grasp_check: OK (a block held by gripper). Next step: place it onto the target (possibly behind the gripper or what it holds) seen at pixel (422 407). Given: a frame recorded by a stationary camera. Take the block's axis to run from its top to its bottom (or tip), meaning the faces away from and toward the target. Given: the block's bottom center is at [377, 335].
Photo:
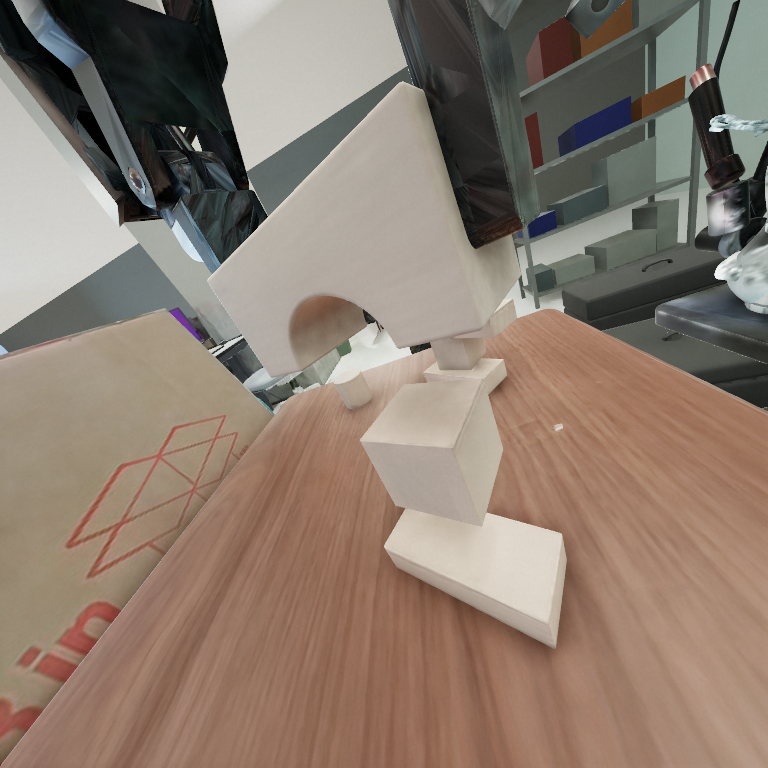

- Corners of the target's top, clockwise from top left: [402, 383], [484, 376], [453, 447], [357, 440]
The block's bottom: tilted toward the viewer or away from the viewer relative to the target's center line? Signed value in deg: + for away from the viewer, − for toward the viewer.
-3.1
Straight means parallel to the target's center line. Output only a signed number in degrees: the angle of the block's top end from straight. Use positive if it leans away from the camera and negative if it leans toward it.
3.1
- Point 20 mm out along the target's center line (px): [397, 347]
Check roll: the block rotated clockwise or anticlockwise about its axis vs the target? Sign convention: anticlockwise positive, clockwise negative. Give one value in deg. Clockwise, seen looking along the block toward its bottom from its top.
-1.7
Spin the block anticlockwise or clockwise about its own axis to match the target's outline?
Anticlockwise
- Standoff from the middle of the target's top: 2.61 cm
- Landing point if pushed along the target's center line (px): [413, 418]
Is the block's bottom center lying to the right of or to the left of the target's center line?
Left
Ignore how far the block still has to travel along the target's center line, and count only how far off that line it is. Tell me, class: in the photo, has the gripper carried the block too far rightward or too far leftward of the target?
It has carried it too far leftward.
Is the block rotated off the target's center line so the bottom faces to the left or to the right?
Right
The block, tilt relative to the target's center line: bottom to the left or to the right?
Right
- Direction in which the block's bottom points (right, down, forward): [0.41, 0.84, 0.35]
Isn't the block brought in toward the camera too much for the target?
Yes
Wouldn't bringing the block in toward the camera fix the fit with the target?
No
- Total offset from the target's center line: 0.51 cm
